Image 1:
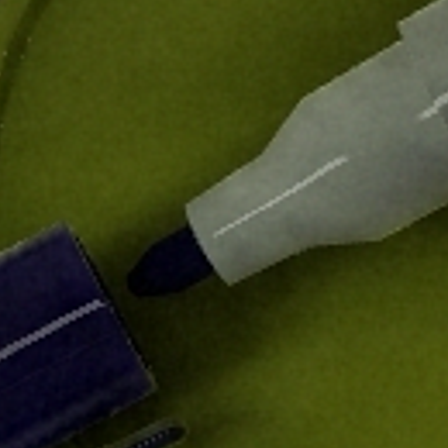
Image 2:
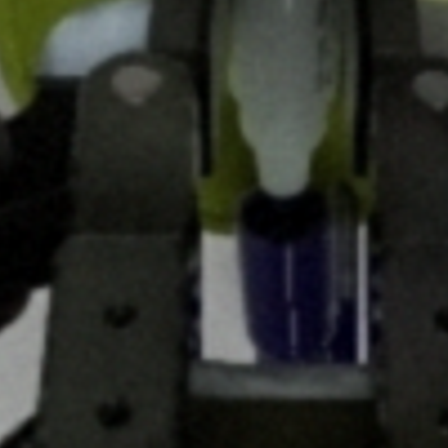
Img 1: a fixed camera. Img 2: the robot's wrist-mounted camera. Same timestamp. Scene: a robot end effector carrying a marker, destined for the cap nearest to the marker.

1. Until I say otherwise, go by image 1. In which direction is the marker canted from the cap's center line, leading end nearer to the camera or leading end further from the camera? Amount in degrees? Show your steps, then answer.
If it were straight, the marker would be seen about 88° from end-on
It's seen about 78° from end-on
Its rear end leans 88 - 78 = 10° nearer to the camera, so its leading end points further from the camera
Answer: Further, 10 degrees
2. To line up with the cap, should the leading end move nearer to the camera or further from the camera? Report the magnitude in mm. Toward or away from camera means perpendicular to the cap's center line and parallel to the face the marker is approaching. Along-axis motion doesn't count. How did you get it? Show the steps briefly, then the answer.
Image 1: leading end at (127, 290), cap at (112, 304)
Image 2: leading end at (283, 209), cap at (282, 211)
Let g be the gap along the axis, d the offset away from image 1's camera, and s the offset downward in image 1
s ≈ -0.4 mm
In image 1 it looks 1.6 mm out along the axis: 1.0 g + 0.04 d = 1.6
In image 2 it looks 0.2 mm out along the axis: 0.75 g + 0.62 d + 0.22 s = 0.2
Solving: g = 1.7 mm, d = -1.5 mm
Answer: Further, 1.5 mm
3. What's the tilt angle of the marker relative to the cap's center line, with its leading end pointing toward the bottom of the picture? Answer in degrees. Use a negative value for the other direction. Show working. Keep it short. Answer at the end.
Leading end at (127, 290)
20 mm back along its center line: (347, 166)
If it were straight, that would be at (349, 170)
The difference has a component of 4.6 px toward the top of the picture
At about 12.9 px/mm, that's 4.6 / 12.9 = 0.4 mm
Its rear end leans asin(0.4 / 20) = 1° that way, so its leading end points toward the bottom of the picture
Answer: 1
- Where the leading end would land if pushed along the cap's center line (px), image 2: (283, 218)
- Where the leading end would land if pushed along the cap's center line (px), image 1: (109, 300)
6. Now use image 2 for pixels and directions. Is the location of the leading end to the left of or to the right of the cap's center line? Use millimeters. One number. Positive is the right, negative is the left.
0.1
